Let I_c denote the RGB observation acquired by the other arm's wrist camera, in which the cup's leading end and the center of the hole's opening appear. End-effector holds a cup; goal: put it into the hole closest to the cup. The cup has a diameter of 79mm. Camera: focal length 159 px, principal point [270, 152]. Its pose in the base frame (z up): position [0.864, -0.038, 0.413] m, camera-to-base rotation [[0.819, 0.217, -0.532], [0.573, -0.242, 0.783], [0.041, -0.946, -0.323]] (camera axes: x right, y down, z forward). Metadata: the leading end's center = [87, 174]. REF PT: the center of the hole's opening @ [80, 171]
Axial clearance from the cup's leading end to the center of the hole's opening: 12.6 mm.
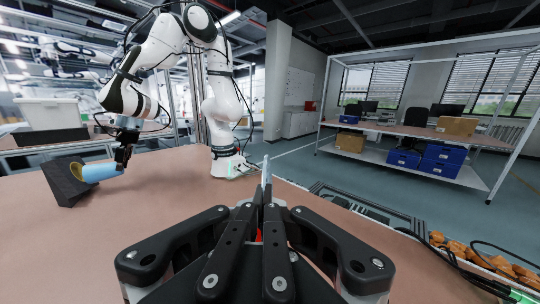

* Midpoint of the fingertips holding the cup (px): [120, 170]
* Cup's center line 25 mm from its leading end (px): [95, 173]
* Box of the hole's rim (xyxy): [70, 162, 89, 181]
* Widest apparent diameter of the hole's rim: 23 px
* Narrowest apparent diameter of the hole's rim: 12 px
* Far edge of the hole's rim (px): [86, 169]
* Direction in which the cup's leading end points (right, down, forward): [-0.85, 0.21, -0.48]
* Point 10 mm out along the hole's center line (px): [83, 170]
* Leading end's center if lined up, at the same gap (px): [84, 170]
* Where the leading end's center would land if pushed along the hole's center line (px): [83, 176]
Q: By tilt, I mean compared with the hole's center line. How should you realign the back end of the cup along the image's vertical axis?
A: Tilt it up
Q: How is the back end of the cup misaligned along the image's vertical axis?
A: Tilted down
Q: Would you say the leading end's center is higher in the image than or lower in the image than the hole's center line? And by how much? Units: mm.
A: Unclear from this view: probably between 12.0 mm lower and 28.0 mm lower. A closer look or another angle would help.
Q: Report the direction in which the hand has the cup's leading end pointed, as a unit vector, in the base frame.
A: [-0.40, -0.92, -0.08]
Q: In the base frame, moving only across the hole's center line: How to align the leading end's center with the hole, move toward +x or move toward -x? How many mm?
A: Can't tell exactly from this view: somewhere between 22.0 mm -x and 8.0 mm +x. A closer look or another angle would help.
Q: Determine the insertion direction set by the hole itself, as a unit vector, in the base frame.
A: [-0.38, -0.87, -0.31]
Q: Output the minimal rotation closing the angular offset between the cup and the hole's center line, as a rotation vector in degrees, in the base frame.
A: [13, -6, 0]
